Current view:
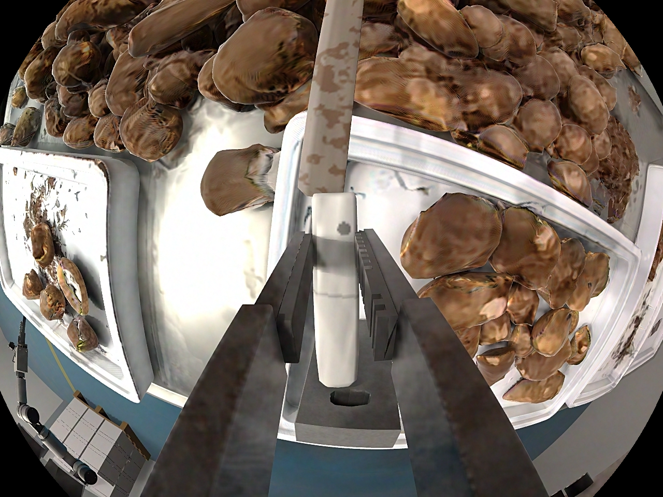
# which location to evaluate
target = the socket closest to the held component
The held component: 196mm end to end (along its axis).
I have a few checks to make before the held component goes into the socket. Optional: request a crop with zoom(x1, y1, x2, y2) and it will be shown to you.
zoom(250, 270, 430, 450)
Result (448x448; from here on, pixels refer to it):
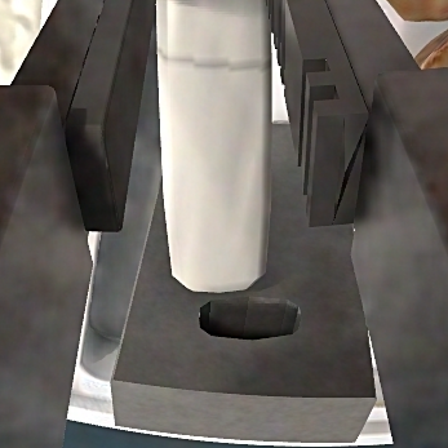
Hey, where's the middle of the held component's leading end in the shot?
(218, 285)
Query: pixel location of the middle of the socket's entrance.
(250, 317)
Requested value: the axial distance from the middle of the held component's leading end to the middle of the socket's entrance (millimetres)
10.6 mm
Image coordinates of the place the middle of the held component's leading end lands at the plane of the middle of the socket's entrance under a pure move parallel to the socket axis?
(215, 314)
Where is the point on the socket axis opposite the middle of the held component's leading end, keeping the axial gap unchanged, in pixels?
(255, 288)
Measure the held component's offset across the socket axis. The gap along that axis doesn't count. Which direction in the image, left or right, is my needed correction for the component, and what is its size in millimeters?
Right, 7.8 mm
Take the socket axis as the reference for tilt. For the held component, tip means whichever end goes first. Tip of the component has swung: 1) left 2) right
2
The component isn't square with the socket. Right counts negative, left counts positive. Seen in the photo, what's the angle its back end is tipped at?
4°
